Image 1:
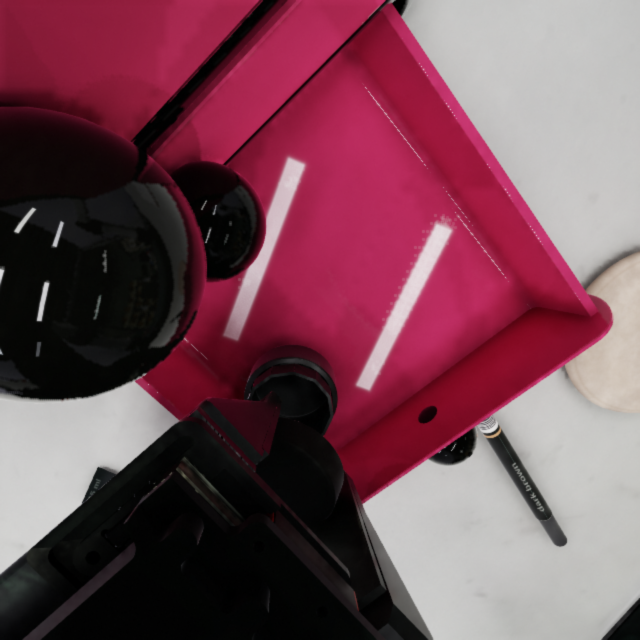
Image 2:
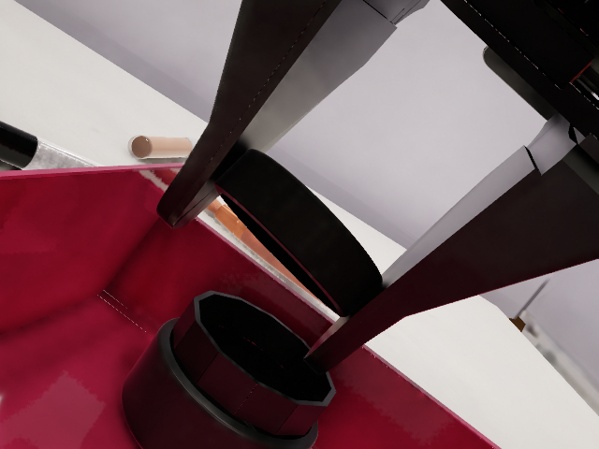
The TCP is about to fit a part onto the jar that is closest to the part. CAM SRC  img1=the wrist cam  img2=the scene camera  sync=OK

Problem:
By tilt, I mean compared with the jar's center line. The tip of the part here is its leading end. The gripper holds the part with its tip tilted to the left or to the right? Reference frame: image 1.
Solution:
The tip is tilted to the right.
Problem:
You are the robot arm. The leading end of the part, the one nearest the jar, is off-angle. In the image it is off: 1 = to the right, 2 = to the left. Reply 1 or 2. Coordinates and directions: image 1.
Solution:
1
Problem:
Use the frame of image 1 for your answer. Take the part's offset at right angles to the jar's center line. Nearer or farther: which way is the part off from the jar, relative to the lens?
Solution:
Farther
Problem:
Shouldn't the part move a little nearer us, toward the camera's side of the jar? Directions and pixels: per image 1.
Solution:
Yes
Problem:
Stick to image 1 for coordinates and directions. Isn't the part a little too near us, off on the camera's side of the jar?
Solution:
No
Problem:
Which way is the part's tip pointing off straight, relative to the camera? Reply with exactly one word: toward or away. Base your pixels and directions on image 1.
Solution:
toward
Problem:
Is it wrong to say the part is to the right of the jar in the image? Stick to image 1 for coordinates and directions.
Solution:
No
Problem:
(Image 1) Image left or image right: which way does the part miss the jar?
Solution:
Image right
